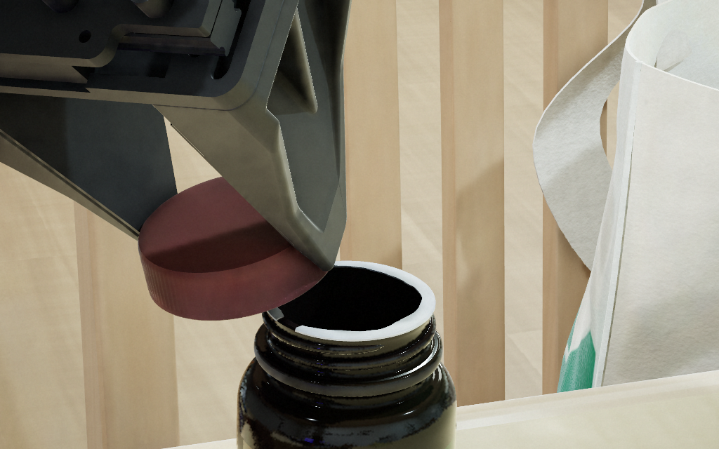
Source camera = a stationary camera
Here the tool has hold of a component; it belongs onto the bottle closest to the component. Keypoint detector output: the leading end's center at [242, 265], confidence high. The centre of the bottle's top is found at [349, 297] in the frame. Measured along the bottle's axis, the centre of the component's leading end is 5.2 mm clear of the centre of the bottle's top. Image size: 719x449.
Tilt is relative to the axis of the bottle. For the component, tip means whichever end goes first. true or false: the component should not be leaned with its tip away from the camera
true
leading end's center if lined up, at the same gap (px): [350, 275]
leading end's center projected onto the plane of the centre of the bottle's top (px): [242, 287]

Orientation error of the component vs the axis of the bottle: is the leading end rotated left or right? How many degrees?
13° right

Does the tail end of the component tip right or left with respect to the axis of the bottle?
left
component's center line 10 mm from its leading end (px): [231, 225]

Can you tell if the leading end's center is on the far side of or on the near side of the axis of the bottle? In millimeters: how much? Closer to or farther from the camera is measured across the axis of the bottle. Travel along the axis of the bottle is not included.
3.9 mm to the far side
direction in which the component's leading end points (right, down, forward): [0.20, 0.84, 0.50]
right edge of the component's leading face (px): [337, 248]
